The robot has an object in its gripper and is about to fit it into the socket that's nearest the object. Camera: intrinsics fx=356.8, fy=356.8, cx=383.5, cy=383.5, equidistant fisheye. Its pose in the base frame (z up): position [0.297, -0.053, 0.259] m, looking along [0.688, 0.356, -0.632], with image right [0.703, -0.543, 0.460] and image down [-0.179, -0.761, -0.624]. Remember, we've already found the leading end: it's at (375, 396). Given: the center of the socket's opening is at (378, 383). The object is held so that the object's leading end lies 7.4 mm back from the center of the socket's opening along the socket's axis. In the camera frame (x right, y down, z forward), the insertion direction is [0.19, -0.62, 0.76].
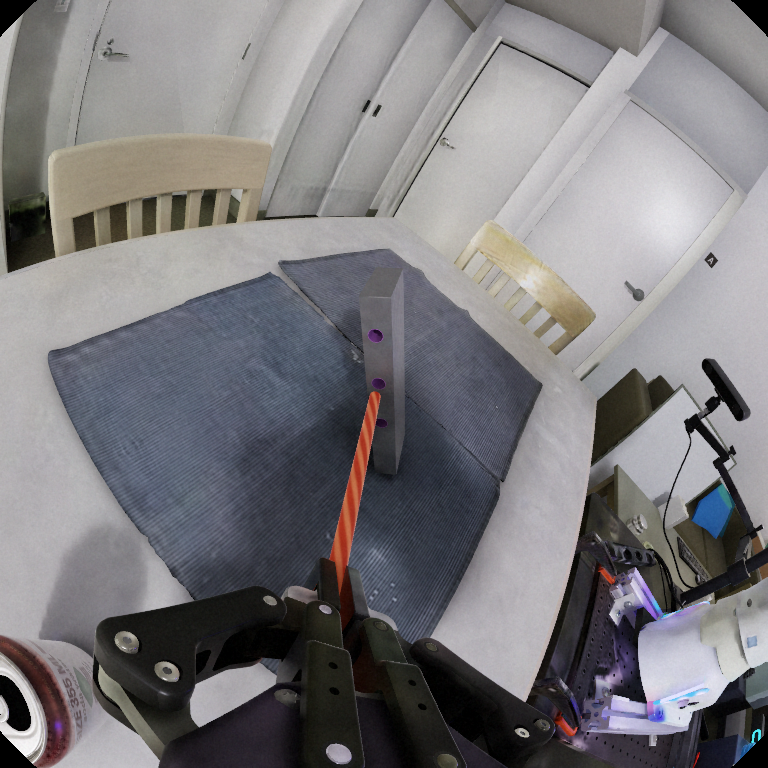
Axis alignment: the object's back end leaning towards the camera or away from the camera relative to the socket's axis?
towards

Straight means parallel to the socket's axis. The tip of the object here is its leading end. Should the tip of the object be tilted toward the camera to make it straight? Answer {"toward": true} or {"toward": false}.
{"toward": true}

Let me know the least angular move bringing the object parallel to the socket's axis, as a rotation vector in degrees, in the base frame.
[8, -10, 0]

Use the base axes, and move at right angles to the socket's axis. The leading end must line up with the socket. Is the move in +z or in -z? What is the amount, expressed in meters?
0.0064 m +z

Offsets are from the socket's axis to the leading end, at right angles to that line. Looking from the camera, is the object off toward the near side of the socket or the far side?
Far side

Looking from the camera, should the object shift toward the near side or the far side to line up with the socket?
Near side

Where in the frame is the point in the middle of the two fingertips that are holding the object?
(329, 581)

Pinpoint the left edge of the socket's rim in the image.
(372, 381)

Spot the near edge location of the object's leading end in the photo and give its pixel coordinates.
(376, 391)

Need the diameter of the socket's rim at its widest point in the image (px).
13

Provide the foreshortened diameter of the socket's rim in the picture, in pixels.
10

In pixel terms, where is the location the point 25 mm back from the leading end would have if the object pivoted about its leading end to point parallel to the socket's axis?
(368, 418)

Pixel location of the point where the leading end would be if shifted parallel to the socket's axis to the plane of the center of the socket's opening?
(377, 389)

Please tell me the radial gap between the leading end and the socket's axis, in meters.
0.0067
